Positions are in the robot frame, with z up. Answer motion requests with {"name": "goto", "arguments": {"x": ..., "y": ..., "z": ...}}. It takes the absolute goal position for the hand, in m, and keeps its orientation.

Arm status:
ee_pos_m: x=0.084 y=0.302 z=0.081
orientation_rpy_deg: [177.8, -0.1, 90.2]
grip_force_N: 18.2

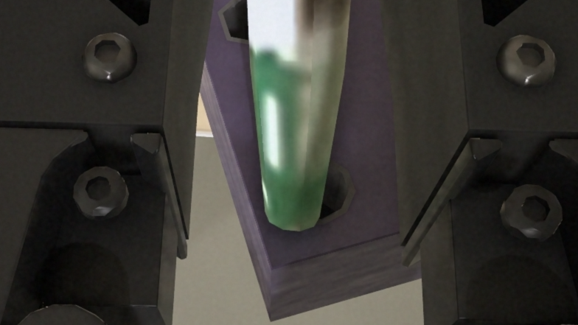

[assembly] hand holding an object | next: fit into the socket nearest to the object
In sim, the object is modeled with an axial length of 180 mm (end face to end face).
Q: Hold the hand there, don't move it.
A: {"name": "goto", "arguments": {"x": 0.084, "y": 0.302, "z": 0.081}}
